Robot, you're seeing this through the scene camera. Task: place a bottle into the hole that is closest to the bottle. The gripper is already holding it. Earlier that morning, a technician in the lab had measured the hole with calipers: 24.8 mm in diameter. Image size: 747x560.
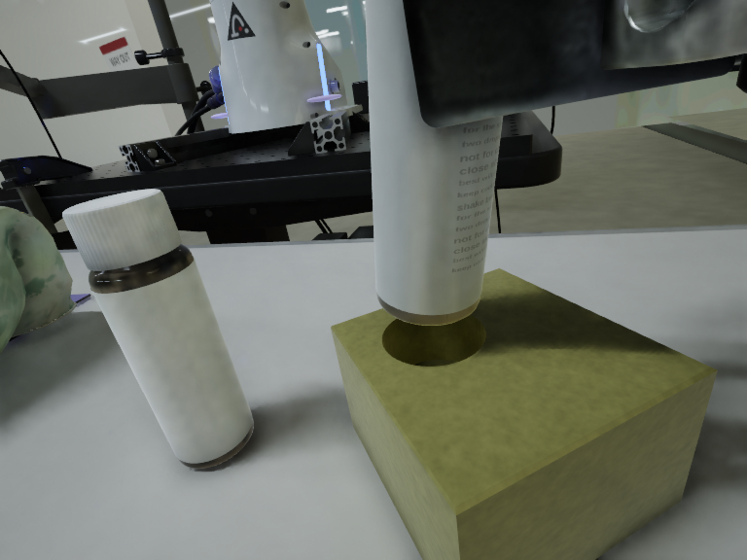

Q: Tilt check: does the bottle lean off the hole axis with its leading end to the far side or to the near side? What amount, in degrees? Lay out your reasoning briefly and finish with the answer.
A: Leading end at (427, 299)
30 mm back along its center line: (432, 169)
If it were straight, that would be at (414, 168)
The difference has a component of 2.1 px to the near side
At about 0.91 px/mm, that's 2.1 / 0.91 = 2.3 mm
Its back end leans asin(2.3 / 30) = 4° that way, so its leading end points to the far side
Answer: 4 deg to the far side
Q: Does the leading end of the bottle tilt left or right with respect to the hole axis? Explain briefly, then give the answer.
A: Leading end at (427, 299)
30 mm back along its center line: (432, 169)
If it were straight, that would be at (414, 168)
The difference has a component of 18.0 px right
At about 5.11 px/mm, that's 18.0 / 5.11 = 3.5 mm
Its back end leans asin(3.5 / 30) = 7° that way, so its leading end points left
Answer: Left
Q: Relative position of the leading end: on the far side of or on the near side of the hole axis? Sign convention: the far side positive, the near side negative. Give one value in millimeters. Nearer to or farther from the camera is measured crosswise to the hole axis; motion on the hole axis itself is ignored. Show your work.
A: Leading end at (427, 299), hole at (432, 333)
Gap along the axis ≈ 9.6 mm
Pushed straight in, it lands at (430, 333)
Its miss has a component of 0.8 px to the far side
Scale that way ≈ 2.3 px/mm
Offset = 0.8 / 2.3 = 0.3 mm
Answer: +0.3
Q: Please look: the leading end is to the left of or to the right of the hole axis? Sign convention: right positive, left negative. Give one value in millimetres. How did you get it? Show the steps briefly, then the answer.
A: Leading end at (427, 299), hole at (432, 333)
Gap along the axis ≈ 9.6 mm
Pushed straight in, it lands at (430, 333)
Its miss has a component of 1.8 px left
Scale that way ≈ 4.15 px/mm
Offset = 1.8 / 4.15 = 0.4 mm
Answer: -0.4
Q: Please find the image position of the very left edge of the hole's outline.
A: (381, 338)
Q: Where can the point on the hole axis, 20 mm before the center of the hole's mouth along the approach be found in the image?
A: (425, 258)
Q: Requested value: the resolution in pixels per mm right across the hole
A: 4.2
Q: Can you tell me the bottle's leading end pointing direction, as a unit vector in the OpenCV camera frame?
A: [0.04, 0.87, 0.50]
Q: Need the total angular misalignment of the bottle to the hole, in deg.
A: 8
